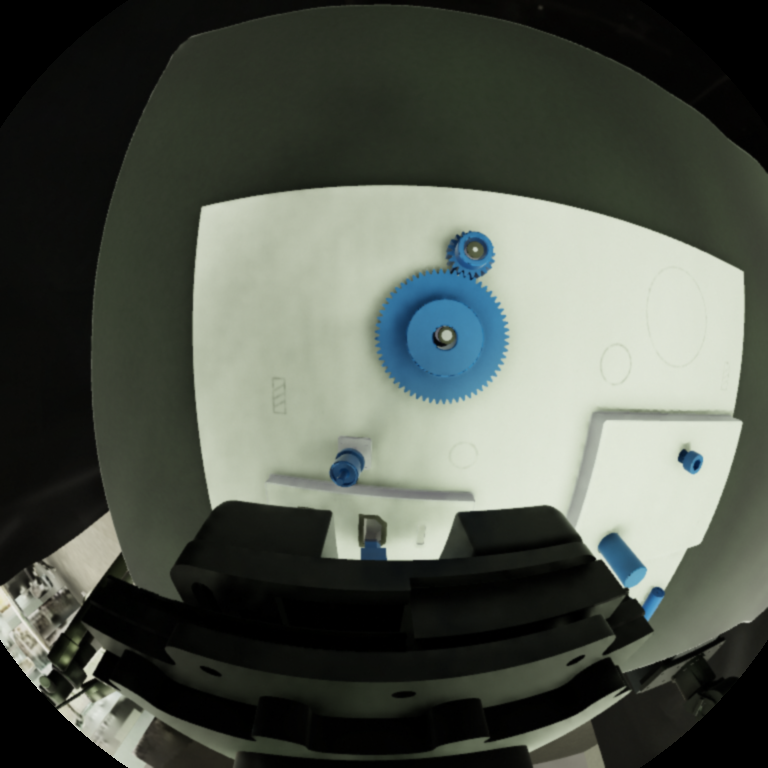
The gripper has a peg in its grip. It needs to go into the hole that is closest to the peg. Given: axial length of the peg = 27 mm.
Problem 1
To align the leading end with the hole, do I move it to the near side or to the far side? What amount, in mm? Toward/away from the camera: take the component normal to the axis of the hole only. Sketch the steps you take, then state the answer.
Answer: Leading end at x=372, y=551, hole at x=372, y=532
Gap along the axis ≈ 13.0 mm
Pushed straight in, it lands at x=375, y=536
Its miss has a component of 3.8 px to the far side
Scale that way ≈ 1.36 px/mm
Offset = 3.8 / 1.36 = 2.8 mm
Answer: 2.8 mm to the near side
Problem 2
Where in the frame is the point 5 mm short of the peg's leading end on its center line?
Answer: x=372, y=557
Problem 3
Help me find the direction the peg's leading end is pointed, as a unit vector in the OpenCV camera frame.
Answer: [-0.04, -0.15, 0.99]
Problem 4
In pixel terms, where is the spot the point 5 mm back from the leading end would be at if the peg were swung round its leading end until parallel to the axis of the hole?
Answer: x=371, y=557
